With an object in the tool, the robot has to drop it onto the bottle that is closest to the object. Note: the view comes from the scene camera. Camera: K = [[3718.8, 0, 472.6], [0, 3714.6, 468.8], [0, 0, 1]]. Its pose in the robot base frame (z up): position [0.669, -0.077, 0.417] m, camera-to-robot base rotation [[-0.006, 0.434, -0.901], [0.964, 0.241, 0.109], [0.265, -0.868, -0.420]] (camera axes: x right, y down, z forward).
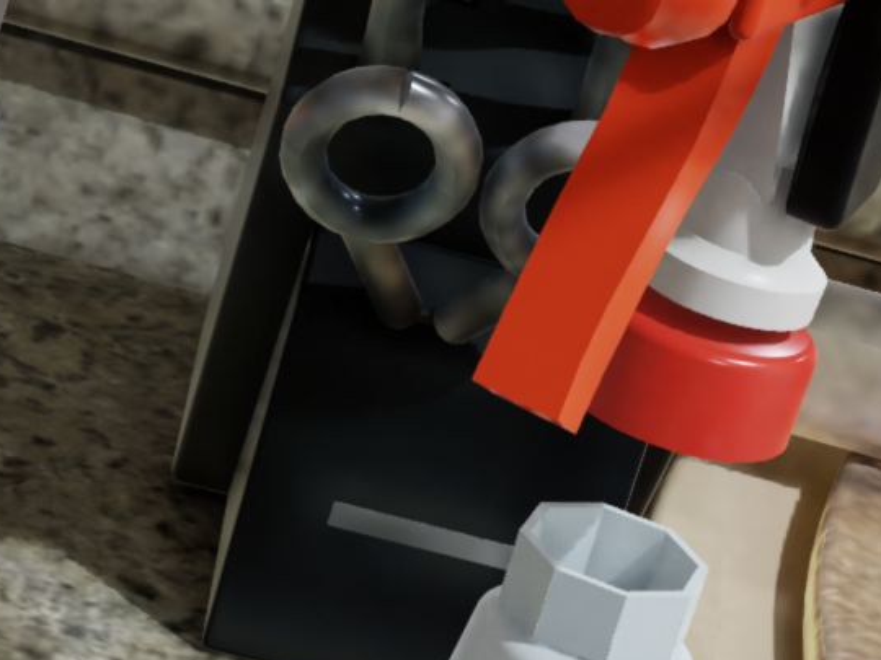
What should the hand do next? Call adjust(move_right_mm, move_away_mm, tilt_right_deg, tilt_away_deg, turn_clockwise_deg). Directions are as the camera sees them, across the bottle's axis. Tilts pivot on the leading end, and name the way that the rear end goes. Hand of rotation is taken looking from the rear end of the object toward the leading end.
adjust(-1.3, 4.5, -1, -2, 0)
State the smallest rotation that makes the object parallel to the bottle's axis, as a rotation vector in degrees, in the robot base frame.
[1, 2, 0]
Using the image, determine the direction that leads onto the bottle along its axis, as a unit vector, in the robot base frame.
[0.00, 0.00, -1.00]
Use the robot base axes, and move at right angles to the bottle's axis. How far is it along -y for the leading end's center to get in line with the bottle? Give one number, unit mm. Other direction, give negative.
0.6
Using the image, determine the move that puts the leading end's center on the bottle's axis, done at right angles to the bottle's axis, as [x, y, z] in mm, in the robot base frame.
[-4.6, -0.6, 0.0]
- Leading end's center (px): [672, 404]
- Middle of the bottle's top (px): [614, 548]
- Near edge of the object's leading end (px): [658, 446]
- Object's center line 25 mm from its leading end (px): [729, 239]
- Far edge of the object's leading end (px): [684, 365]
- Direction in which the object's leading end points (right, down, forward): [-0.29, 0.88, 0.38]
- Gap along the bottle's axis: 25.4 mm
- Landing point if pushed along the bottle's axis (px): [619, 564]
